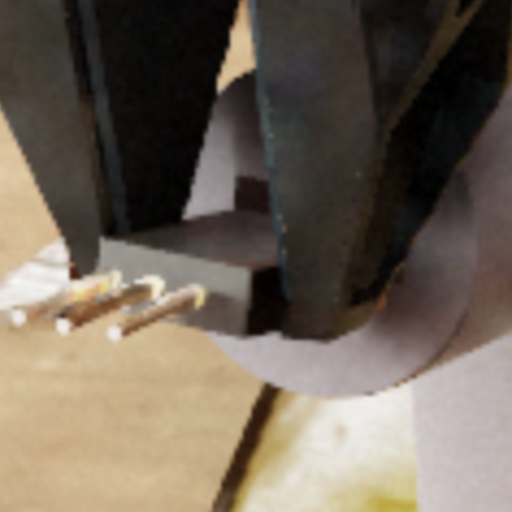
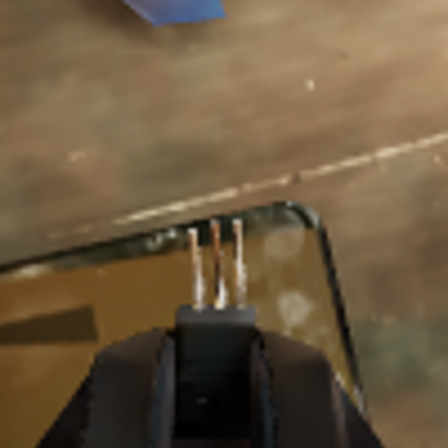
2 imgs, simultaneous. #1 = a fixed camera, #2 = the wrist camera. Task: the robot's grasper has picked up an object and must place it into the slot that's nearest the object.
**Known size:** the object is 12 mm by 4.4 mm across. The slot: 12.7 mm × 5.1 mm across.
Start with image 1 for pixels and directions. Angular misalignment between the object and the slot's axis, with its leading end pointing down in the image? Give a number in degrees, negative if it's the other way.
3.6
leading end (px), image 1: x=310, y=257

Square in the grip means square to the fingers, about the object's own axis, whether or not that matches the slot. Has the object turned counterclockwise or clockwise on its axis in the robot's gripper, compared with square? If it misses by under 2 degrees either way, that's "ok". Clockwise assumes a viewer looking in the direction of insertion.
ok
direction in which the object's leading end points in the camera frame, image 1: [0.34, -0.11, 0.93]
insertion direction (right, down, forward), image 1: [0.32, -0.17, 0.93]
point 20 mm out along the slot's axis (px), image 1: x=173, y=287
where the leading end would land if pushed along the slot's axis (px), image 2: x=207, y=420

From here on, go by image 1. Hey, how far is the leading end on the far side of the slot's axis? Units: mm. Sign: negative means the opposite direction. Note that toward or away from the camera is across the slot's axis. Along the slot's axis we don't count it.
1
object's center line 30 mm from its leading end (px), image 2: x=214, y=233
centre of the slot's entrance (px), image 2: x=208, y=427
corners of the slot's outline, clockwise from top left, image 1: x=236, y=174, x=411, y=211, x=402, y=286, x=228, y=248
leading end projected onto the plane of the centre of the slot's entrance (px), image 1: x=318, y=254
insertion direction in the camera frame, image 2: [-0.03, 0.91, 0.40]
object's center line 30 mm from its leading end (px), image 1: x=74, y=317
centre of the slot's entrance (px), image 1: x=319, y=230
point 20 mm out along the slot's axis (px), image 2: x=209, y=305
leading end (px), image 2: x=207, y=413

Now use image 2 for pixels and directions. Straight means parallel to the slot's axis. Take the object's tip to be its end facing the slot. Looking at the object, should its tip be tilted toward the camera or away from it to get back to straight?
toward

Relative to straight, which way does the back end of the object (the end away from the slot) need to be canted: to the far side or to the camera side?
Far side
